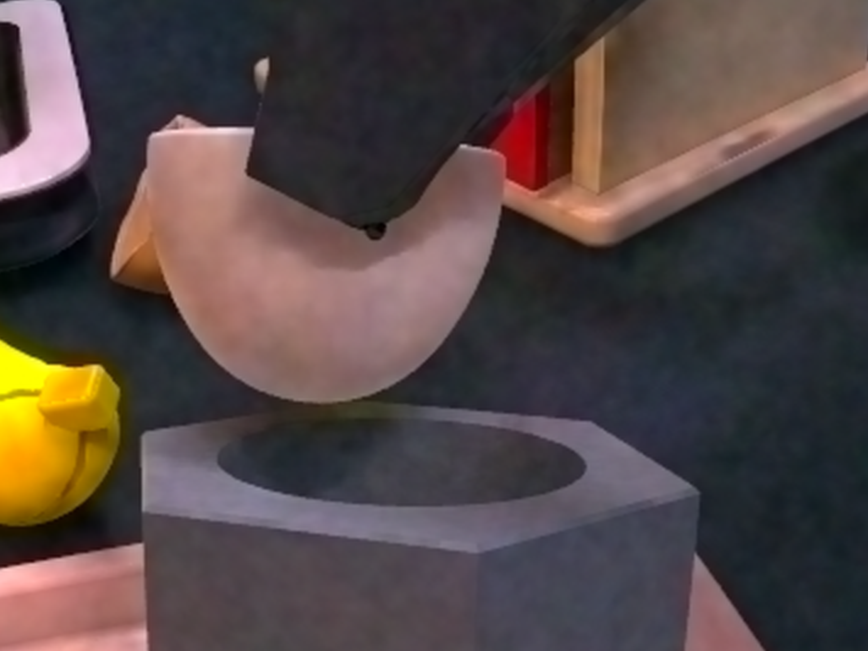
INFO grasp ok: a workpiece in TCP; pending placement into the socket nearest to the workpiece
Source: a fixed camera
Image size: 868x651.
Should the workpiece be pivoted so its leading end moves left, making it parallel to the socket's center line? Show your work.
Leading end at [311, 400]
20 mm back along its center line: [322, 222]
If it were straight, that would be at [313, 222]
The difference has a component of 9.2 px right
At about 9.08 px/mm, that's 9.2 / 9.08 = 1.0 mm
Its rear end leans asin(1.0 / 20) = 3° that way, so its leading end points left
Answer: no
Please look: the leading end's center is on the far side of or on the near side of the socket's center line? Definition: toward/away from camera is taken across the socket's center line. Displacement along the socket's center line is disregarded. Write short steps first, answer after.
Leading end at [311, 400], socket at [401, 456]
Gap along the axis ≈ 4.3 mm
Pushed straight in, it lands at [311, 437]
Its miss has a component of 17.4 px to the far side
Scale that way ≈ 2.07 px/mm
Offset = 17.4 / 2.07 = 8.4 mm
Answer: far side
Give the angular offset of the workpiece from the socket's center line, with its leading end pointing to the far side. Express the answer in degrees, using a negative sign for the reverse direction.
-3
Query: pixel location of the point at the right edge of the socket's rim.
[583, 459]
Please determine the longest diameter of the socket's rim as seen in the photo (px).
369
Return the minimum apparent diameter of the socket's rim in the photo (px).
88
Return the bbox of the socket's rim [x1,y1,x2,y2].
[216, 418, 586, 506]
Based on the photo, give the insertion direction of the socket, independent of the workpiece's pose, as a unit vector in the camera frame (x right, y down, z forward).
[-0.01, 0.96, 0.30]
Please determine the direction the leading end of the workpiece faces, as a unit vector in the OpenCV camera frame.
[-0.07, 0.97, 0.25]
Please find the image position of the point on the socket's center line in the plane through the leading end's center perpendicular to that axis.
[402, 416]
